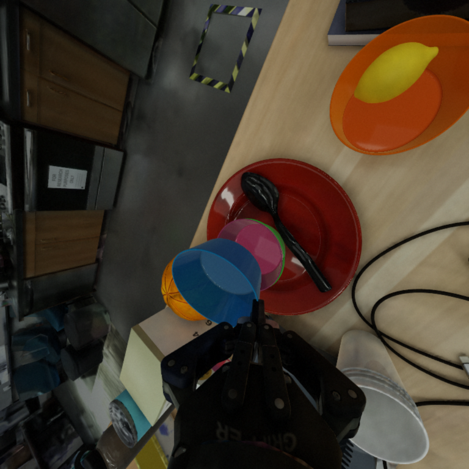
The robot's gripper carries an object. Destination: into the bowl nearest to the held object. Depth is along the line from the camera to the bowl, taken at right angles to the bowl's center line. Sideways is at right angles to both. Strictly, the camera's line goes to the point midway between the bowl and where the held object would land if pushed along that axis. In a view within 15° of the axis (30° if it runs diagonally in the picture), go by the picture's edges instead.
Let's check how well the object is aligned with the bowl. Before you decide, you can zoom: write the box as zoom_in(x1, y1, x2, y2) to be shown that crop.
zoom_in(180, 190, 330, 340)
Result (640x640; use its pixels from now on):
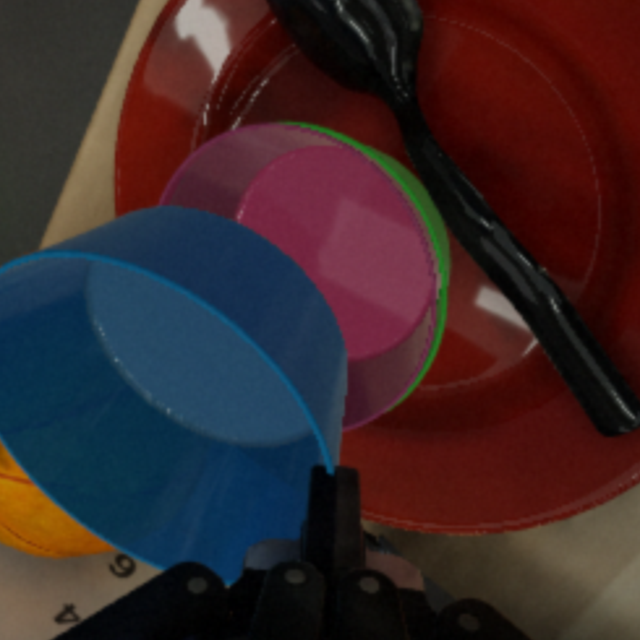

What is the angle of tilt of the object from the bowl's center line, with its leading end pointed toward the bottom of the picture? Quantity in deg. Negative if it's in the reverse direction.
-17

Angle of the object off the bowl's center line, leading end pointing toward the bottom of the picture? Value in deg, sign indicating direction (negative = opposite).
-17

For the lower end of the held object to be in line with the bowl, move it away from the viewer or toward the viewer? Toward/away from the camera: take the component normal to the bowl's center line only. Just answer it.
Toward

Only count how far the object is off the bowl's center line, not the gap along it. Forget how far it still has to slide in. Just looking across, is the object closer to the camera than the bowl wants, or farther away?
farther away
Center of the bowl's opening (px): (277, 282)
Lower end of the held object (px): (210, 330)
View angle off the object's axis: 48 degrees
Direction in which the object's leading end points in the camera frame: [0.43, -0.46, 0.78]
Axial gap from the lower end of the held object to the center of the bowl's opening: 42.0 mm
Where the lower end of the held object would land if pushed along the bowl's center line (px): (269, 296)
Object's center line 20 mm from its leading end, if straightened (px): (175, 349)
